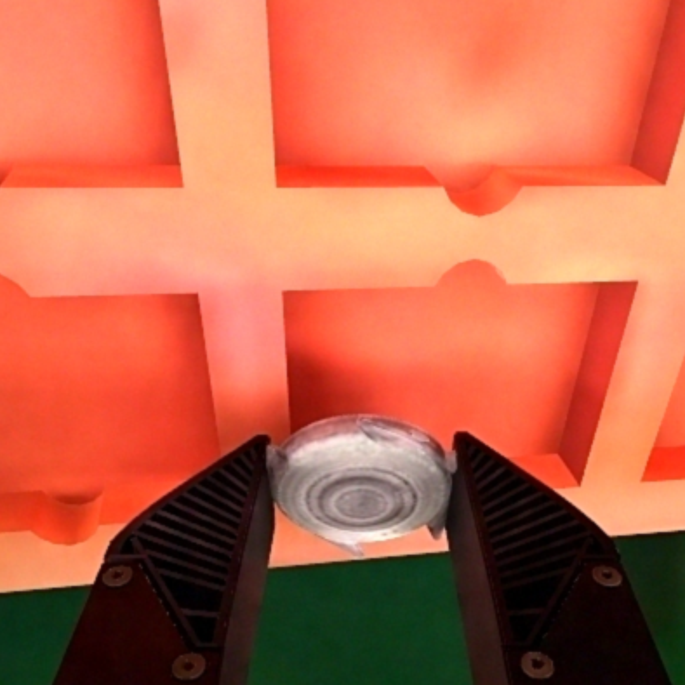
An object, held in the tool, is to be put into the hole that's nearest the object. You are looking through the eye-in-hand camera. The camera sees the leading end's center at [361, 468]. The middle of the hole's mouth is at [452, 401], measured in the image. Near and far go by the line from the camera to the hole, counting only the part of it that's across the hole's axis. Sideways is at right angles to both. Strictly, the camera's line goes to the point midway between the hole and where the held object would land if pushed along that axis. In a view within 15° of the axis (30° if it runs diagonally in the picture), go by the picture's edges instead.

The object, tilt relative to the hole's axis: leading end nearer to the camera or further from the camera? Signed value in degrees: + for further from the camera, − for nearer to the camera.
-11
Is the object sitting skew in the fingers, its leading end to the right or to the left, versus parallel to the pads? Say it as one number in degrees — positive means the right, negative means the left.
0
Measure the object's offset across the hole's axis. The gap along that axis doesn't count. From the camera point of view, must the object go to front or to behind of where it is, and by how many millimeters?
To front, 1 mm
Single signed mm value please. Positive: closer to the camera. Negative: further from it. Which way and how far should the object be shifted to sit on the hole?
1
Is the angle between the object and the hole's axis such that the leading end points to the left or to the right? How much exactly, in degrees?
14° right
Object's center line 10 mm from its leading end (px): [361, 502]
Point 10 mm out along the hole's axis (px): [464, 423]
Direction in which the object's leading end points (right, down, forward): [0.00, -0.79, 0.61]
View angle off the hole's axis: 36°
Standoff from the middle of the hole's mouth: 10 mm
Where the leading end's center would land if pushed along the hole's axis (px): [354, 444]
